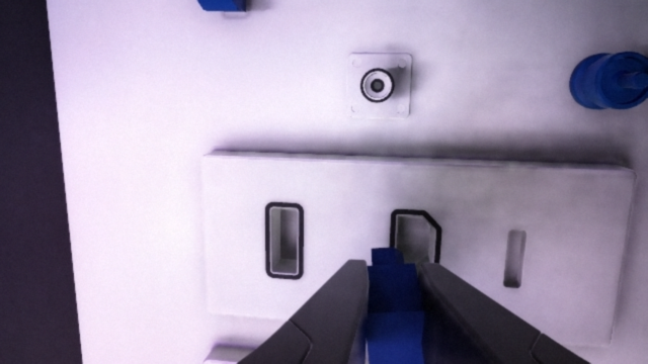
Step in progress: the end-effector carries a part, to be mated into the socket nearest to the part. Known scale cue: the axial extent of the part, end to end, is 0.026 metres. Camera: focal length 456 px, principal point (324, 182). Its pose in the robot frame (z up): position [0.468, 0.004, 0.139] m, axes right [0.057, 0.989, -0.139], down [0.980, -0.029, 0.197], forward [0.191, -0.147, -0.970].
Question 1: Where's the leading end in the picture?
(388, 273)
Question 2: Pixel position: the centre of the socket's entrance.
(414, 249)
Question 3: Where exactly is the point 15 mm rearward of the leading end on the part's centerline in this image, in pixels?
(392, 313)
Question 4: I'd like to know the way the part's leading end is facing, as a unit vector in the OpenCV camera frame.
[0.06, -0.44, 0.89]
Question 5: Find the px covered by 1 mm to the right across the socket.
3.6
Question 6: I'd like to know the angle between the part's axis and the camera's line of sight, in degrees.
38 degrees
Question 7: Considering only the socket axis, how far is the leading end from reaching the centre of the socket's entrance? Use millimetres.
9.5 mm
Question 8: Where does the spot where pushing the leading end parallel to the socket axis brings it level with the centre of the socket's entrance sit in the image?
(388, 260)
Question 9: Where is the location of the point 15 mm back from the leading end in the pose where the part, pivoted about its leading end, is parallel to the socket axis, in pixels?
(388, 299)
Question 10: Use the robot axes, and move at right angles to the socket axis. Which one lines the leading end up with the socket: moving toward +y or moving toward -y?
+y
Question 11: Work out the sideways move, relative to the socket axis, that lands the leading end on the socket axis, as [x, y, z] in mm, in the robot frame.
[-3.3, 7.4, 0.0]
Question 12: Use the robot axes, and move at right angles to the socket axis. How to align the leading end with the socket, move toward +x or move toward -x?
-x
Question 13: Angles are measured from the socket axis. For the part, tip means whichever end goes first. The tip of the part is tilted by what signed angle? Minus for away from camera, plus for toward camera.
+15°
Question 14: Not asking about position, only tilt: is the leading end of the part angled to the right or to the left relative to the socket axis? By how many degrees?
Left, 3 degrees
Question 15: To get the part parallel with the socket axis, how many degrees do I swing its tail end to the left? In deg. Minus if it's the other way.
+3
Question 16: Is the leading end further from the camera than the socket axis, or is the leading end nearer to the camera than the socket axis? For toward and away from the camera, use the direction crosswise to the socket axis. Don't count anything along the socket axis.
Further
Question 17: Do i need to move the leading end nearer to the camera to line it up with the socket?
Yes
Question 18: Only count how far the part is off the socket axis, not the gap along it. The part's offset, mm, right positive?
-7.5 mm
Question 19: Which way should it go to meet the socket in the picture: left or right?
Right
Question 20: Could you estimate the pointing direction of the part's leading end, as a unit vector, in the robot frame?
[-0.26, -0.06, -0.96]
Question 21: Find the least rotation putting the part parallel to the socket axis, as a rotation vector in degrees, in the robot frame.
[3, -15, 0]
